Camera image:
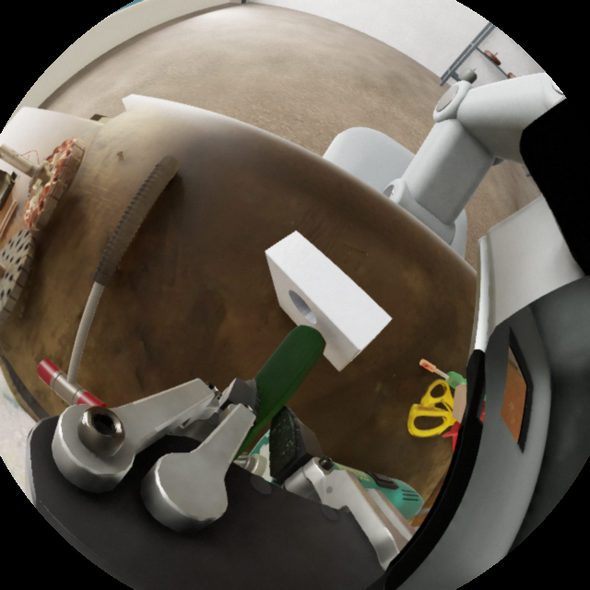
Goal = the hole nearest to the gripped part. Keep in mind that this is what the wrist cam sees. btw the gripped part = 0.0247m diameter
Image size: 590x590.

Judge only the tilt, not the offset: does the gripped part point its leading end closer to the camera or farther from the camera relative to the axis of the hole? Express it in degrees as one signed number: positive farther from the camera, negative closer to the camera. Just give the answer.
11
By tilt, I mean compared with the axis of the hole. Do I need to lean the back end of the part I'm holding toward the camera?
No.
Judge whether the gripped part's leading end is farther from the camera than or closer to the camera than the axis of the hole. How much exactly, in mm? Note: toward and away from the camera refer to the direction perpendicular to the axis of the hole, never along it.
Can't tell exactly from this view: somewhere between 9.0 mm closer and 2.0 mm farther. I'd look again from closer, or from another side.
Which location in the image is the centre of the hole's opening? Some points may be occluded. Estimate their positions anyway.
(302, 307)
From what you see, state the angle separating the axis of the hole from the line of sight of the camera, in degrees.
76
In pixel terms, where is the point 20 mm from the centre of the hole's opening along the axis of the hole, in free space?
(278, 325)
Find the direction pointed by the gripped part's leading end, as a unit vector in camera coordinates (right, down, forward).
[0.60, -0.67, 0.44]
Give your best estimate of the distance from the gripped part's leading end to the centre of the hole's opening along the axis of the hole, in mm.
5.5
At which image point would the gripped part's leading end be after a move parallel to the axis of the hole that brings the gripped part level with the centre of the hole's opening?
(321, 327)
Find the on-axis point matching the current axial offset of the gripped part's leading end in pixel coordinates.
(295, 312)
